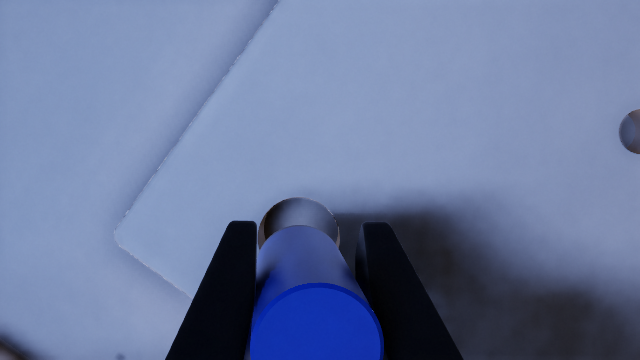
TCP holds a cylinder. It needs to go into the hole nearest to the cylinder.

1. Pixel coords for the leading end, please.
(299,267)
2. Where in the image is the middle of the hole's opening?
(298,238)
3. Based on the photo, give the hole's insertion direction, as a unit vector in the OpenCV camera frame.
[0.01, -0.07, 1.00]
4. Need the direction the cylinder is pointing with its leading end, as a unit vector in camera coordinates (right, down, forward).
[-0.07, -0.08, 0.99]
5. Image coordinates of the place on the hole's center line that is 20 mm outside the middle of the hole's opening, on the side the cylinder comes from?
(294,254)
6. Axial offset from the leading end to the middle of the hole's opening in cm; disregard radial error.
Can't tell exactly when looking along the axis: probably 0.80 to 2.40 cm. A look from the side would help.
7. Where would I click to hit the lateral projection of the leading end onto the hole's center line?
(295,249)
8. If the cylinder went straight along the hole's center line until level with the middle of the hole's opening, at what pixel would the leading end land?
(301,254)
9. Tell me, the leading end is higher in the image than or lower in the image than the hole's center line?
lower
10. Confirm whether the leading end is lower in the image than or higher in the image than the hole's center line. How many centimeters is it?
lower, 0.33 cm
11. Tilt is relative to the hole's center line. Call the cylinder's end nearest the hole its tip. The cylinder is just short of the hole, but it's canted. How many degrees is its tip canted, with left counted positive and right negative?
+4.6°
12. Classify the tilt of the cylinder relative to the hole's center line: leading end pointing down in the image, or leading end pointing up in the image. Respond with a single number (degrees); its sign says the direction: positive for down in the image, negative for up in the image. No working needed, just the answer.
-0.4
